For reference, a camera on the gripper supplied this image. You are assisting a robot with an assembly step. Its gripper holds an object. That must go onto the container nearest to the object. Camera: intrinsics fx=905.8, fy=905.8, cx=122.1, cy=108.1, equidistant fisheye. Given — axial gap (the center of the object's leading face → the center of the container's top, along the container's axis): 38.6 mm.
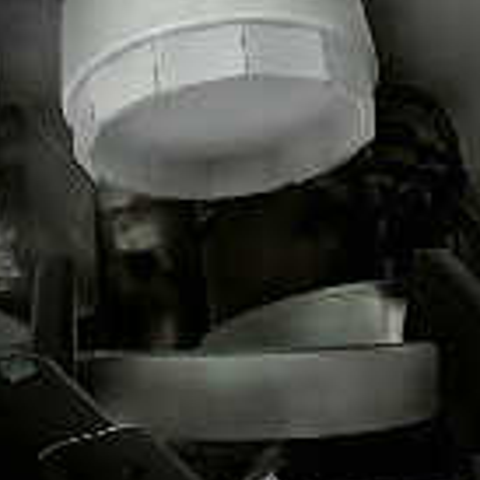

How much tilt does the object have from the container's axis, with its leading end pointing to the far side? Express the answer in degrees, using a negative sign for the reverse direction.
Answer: -12

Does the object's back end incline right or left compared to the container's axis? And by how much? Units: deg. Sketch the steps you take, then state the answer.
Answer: Leading end at (252, 349)
10 mm back along its center line: (253, 406)
If it were straight, that would be at (258, 406)
The difference has a component of 5.4 px left
At about 5.83 px/mm, that's 5.4 / 5.83 = 0.9 mm
Its back end leans asin(0.9 / 10) = 5° that way, so its leading end points right
Answer: 5° left

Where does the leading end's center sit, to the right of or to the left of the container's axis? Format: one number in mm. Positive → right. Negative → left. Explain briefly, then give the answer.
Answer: Leading end at (252, 349), container at (228, 147)
Gap along the axis ≈ 38.6 mm
Pushed straight on, it lands at (227, 146)
Its miss has a component of 1.4 px left
Scale that way ≈ 5.33 px/mm
Offset = 1.4 / 5.33 = 0.3 mm
Answer: -0.3
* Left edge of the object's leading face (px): (70, 352)
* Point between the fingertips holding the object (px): (242, 291)
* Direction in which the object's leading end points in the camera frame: [-0.01, -0.97, 0.24]
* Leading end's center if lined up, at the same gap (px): (253, 349)
